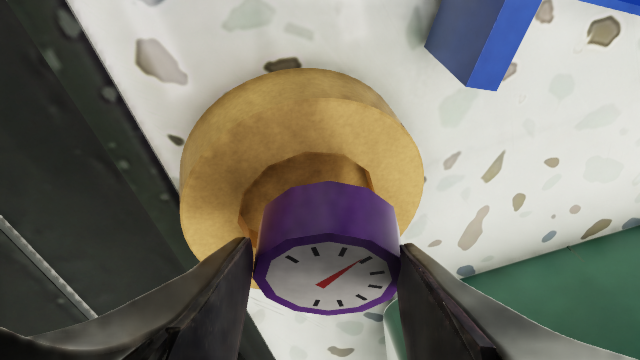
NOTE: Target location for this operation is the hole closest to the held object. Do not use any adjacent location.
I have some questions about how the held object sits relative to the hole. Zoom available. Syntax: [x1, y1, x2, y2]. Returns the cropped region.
[210, 60, 510, 360]
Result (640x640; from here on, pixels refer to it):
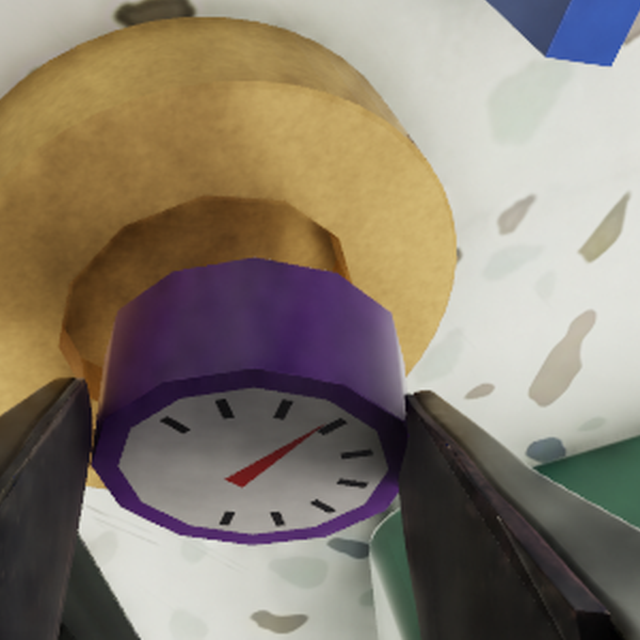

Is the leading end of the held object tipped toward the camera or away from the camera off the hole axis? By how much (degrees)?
Toward, 5°

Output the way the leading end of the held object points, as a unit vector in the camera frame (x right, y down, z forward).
[0.02, -0.72, 0.69]

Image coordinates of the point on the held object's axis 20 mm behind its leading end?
(253, 468)

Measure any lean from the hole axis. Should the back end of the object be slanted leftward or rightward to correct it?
It should be slanted rightward.

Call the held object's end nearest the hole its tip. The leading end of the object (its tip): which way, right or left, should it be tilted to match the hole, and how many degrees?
Left, 16°

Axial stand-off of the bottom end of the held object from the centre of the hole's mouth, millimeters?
16.6 mm

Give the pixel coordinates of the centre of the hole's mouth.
(210, 319)

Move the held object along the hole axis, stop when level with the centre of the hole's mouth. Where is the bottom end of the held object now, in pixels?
(229, 293)

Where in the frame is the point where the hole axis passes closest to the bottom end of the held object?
(232, 386)

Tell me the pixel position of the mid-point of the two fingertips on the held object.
(254, 366)

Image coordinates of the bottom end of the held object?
(253, 358)

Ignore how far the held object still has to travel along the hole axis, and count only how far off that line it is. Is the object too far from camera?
No

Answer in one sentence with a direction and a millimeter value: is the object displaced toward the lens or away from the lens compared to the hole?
It is displaced 4.4 mm toward the lens.

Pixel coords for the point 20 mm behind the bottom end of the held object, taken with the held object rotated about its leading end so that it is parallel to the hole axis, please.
(288, 453)
